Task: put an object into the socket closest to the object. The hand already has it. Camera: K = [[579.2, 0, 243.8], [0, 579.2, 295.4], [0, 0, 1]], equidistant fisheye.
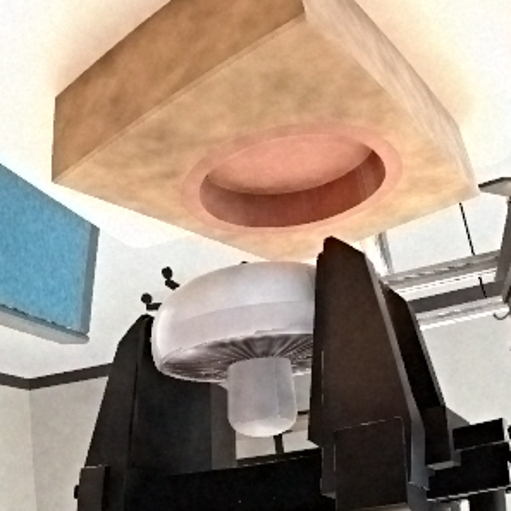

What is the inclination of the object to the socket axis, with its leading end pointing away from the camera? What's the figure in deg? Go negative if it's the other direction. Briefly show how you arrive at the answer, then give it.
If it were straight, the object would be seen about 71° from end-on
It's seen about 70° from end-on
Its rear end leans 71 - 70 = 1° nearer to the camera, so its leading end points further from the camera
So: 1

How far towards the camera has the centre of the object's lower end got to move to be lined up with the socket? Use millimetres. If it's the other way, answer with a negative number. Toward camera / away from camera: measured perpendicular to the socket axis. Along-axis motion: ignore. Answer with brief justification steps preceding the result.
Leading end at (254, 286), socket at (293, 187)
Gap along the axis ≈ 27.6 mm
Pushed straight in, it lands at (240, 179)
Its miss has a component of 16.2 px nearer to the camera
Scale that way ≈ 1.93 px/mm
Offset = 16.2 / 1.93 = 8.4 mm
So: -8.4

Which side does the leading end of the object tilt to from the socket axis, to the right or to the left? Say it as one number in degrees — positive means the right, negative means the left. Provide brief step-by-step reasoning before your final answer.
Leading end at (254, 286)
30 mm back along its center line: (270, 420)
If it were straight, that would be at (272, 420)
The difference has a component of 1.2 px to the left
At about 4.76 px/mm, that's 1.2 / 4.76 = 0.3 mm
Its rear end leans asin(0.3 / 30) = 1° that way, so its leading end points to the right
So: 1

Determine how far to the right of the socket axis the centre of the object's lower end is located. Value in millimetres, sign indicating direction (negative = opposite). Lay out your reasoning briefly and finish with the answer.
Leading end at (254, 286), socket at (293, 187)
Gap along the axis ≈ 27.6 mm
Pushed straight in, it lands at (240, 179)
Its miss has a component of 51.7 px to the left
Scale that way ≈ 4.04 px/mm
Offset = 51.7 / 4.04 = 12.8 mm
So: -12.8

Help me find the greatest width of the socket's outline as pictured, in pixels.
187

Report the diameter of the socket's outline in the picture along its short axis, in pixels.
89

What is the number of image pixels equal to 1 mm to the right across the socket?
3.9

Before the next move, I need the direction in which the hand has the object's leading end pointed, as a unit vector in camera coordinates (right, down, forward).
[-0.11, -0.94, 0.33]

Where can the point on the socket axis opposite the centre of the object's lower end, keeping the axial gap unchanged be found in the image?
(311, 289)

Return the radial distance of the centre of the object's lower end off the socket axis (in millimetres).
15.3
